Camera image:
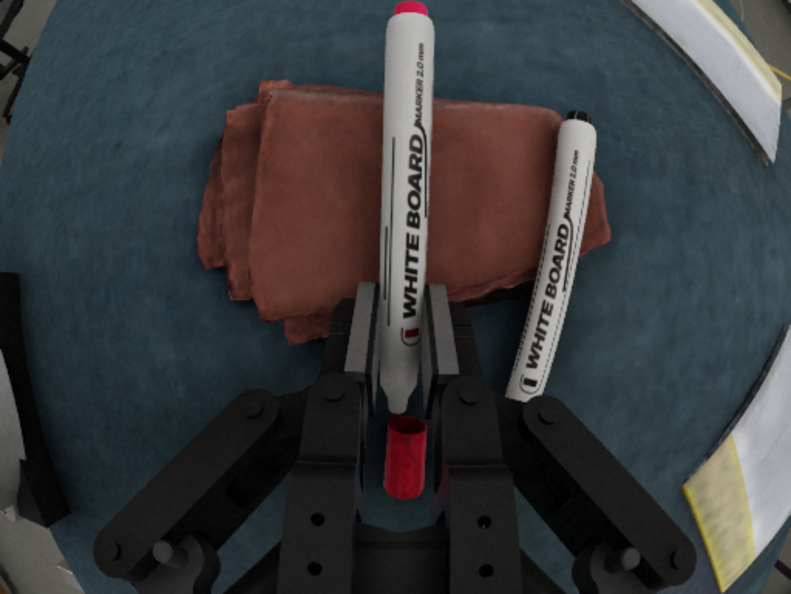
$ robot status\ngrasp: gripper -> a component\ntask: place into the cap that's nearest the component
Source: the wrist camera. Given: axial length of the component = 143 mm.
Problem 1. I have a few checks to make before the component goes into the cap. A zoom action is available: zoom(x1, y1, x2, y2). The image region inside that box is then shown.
zoom(300, 320, 460, 480)
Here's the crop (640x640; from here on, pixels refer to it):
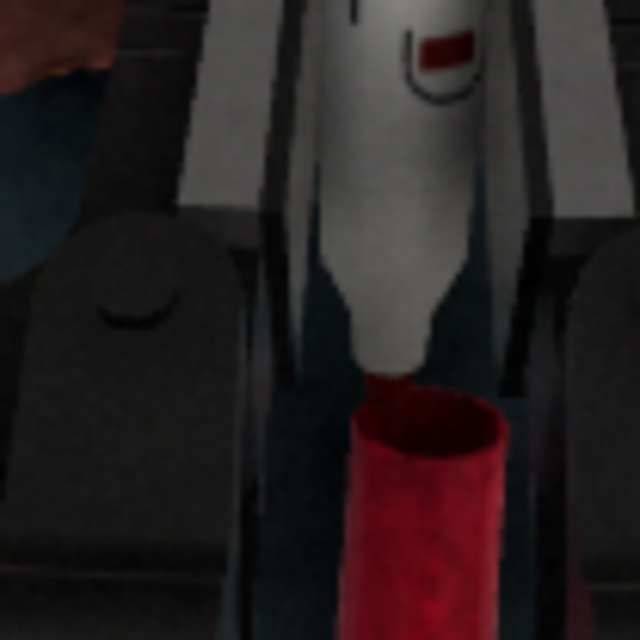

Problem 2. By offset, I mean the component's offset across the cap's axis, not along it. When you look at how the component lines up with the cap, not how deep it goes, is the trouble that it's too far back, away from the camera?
No

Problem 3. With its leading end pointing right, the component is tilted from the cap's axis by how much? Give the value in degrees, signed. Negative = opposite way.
0

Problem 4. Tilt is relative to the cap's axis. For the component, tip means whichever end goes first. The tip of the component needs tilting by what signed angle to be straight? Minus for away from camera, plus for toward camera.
+7°

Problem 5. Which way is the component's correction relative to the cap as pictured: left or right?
Right

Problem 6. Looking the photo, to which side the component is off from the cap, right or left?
Left

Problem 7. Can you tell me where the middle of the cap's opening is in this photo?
(429, 422)

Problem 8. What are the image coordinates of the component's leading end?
(386, 408)

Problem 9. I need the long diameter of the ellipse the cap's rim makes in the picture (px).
137

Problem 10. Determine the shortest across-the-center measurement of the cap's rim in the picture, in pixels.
66

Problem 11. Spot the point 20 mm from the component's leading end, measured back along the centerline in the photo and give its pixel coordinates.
(394, 219)

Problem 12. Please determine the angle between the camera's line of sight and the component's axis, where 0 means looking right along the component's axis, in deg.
54

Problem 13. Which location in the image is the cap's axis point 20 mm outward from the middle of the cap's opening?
(441, 229)

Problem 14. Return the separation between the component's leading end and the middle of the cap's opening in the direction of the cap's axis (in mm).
3

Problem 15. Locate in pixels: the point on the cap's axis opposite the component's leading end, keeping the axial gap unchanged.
(431, 394)

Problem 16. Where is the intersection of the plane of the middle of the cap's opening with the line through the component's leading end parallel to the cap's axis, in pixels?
(385, 436)
